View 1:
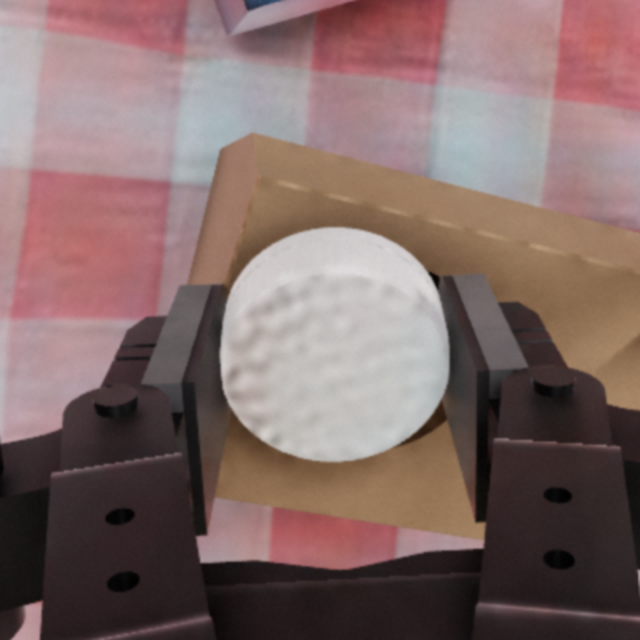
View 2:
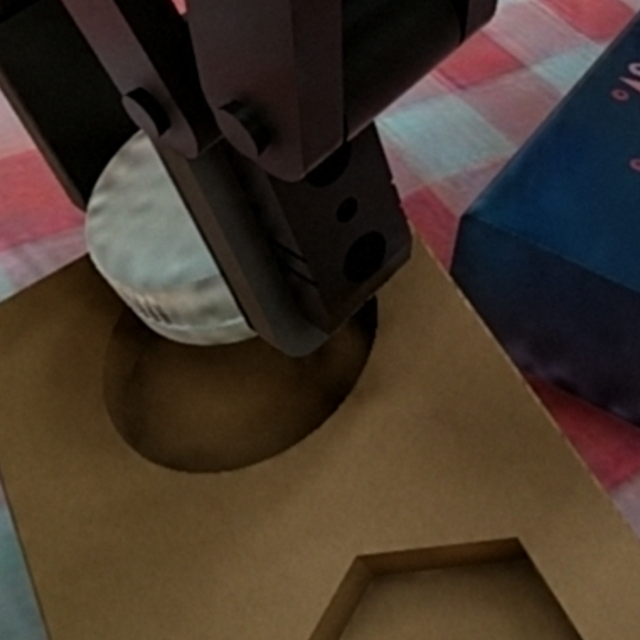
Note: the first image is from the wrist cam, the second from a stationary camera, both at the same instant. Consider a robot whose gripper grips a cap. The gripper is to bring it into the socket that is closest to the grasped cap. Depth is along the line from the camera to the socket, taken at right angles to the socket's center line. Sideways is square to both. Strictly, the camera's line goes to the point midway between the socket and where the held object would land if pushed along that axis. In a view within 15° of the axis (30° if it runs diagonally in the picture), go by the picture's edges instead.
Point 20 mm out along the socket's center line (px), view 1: x=393, y=430
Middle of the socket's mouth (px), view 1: x=373, y=361
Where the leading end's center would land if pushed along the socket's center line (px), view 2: x=263, y=254
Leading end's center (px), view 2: x=250, y=234
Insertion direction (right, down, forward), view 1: [-0.15, -0.40, 0.90]
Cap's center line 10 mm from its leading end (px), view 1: x=335, y=359
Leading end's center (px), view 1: x=334, y=326

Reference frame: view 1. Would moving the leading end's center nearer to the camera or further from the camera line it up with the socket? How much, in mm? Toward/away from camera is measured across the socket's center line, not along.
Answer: Further, 12.0 mm

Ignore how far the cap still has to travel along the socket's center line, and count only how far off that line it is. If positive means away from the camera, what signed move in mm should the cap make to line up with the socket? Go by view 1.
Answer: +12.0 mm

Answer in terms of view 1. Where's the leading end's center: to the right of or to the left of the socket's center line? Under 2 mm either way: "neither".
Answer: Left
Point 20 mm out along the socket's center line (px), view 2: x=182, y=257
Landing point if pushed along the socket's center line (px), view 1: x=330, y=310
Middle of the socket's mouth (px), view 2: x=240, y=335

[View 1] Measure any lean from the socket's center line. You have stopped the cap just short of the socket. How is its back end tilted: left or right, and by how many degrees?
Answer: Left, 5°

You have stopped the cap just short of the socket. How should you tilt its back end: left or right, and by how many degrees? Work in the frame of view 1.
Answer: Right, 5°
